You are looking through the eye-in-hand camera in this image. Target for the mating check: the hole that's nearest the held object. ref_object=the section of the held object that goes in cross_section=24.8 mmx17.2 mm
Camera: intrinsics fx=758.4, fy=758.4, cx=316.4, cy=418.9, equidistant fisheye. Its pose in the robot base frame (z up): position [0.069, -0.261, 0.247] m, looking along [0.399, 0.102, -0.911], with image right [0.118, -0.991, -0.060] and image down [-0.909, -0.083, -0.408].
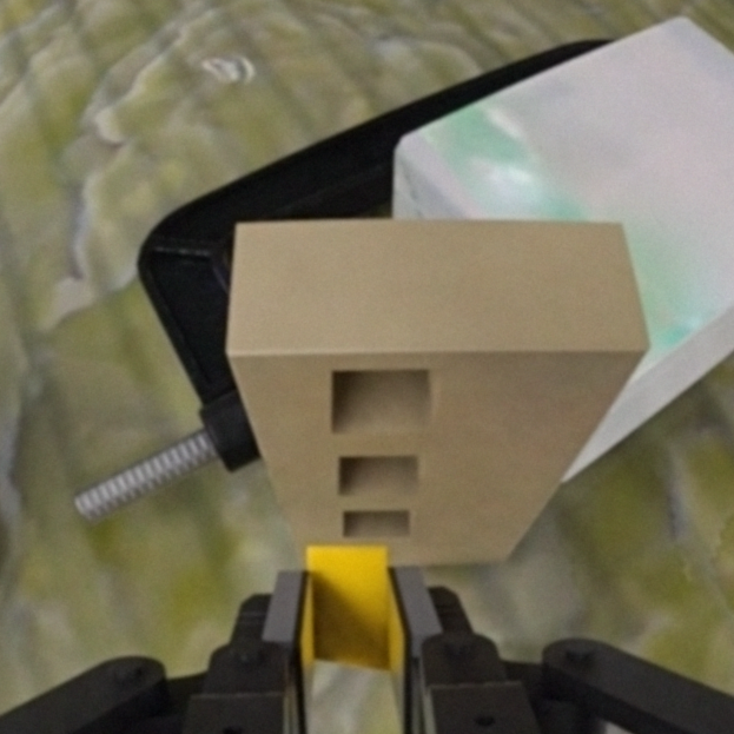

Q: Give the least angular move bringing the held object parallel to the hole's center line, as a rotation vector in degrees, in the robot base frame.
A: [-1, 6, 0]

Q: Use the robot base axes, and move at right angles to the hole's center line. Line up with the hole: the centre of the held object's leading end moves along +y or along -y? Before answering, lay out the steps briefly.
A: Move right ≈ 7.6 mm, along [0.11, -0.99, 0.00]
Move to the far side ≈ 5.6 mm, along [0.00, 0.00, -1.00]
y: 7.6 × -0.99 + 5.6 × 0.0 = -7.5 mm
Answer: -y

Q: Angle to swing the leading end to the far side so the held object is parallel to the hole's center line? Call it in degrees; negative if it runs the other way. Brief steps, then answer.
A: Leading end at x=347, y=553
20 mm back along its center line: x=347, y=641
If it were straight, that would be at x=348, y=641
The difference has a component of 1.3 px to the far side
At about 0.58 px/mm, that's 1.3 / 0.58 = 2.2 mm
Its back end leans asin(2.2 / 20) = 6° that way, so its leading end points to the near side
Answer: 6

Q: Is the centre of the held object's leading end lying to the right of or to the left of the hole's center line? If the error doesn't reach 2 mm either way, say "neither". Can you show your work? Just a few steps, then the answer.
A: Leading end at x=347, y=553, hole at x=379, y=477
Gap along the axis ≈ 20.2 mm
Pushed straight in, it lands at x=347, y=469
Its miss has a component of 31.9 px left
Scale that way ≈ 4.2 px/mm
Offset = 31.9 / 4.2 = 7.6 mm
Answer: left

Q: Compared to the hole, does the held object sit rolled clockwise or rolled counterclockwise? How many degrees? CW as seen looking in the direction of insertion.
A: clockwise, 1°

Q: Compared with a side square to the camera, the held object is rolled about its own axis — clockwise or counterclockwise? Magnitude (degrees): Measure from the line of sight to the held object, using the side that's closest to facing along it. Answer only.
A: counterclockwise, 1°

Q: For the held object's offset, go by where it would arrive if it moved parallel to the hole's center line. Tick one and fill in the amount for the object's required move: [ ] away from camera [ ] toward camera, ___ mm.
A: Away from camera, 5.6 mm

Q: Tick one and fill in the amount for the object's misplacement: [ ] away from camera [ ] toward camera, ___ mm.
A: Toward camera, 5.6 mm

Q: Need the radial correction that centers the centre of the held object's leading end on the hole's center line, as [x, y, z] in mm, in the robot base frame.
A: [0.8, -7.6, -5.6]
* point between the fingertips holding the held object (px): x=350, y=623
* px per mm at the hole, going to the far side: 1.4
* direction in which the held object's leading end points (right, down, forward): [0.01, -0.95, 0.30]
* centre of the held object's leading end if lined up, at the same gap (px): x=381, y=558
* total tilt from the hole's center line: 6°
